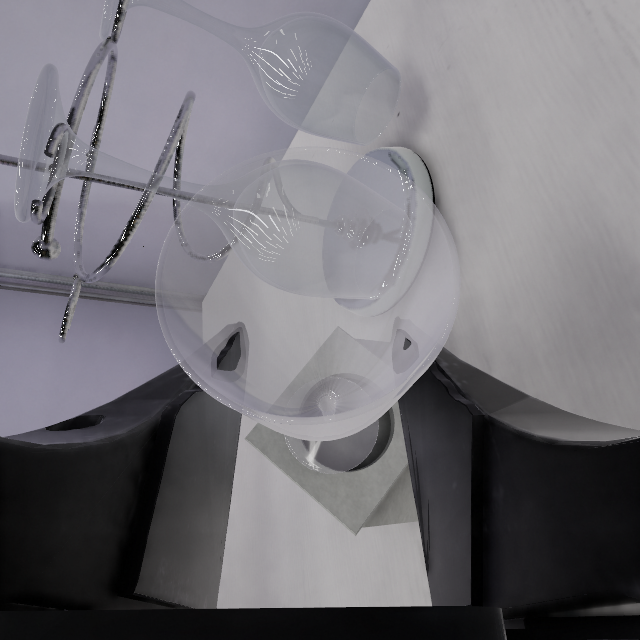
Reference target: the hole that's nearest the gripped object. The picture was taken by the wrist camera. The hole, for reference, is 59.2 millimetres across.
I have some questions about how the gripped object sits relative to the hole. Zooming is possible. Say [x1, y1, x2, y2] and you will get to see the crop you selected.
[190, 290, 410, 510]
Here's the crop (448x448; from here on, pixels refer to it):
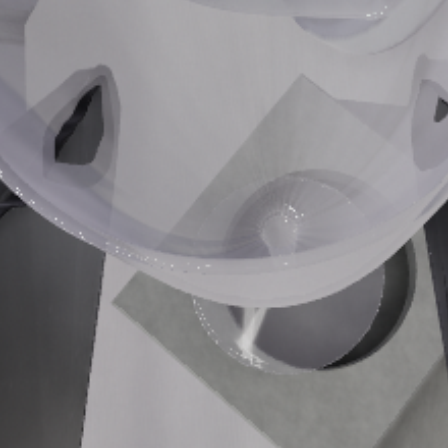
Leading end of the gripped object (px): (286, 272)
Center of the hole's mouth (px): (317, 266)
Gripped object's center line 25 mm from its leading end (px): (284, 259)
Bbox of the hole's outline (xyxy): [219, 169, 416, 370]
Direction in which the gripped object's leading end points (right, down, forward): [0.04, 0.35, 0.94]
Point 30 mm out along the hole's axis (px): (321, 258)
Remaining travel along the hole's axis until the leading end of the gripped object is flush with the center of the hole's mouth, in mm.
Can't tell exactly when looking along the axis: about 0 to 23 mm. A look from the side would settle it.
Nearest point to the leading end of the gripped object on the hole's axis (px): (318, 264)
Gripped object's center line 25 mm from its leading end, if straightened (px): (286, 265)
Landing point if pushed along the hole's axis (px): (286, 273)
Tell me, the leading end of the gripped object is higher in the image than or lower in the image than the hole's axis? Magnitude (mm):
2.0 mm lower
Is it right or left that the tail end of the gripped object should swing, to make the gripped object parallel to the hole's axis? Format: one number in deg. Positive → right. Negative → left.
1
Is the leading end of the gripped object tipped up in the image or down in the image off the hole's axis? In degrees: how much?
4° down
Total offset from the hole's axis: 9.7 mm
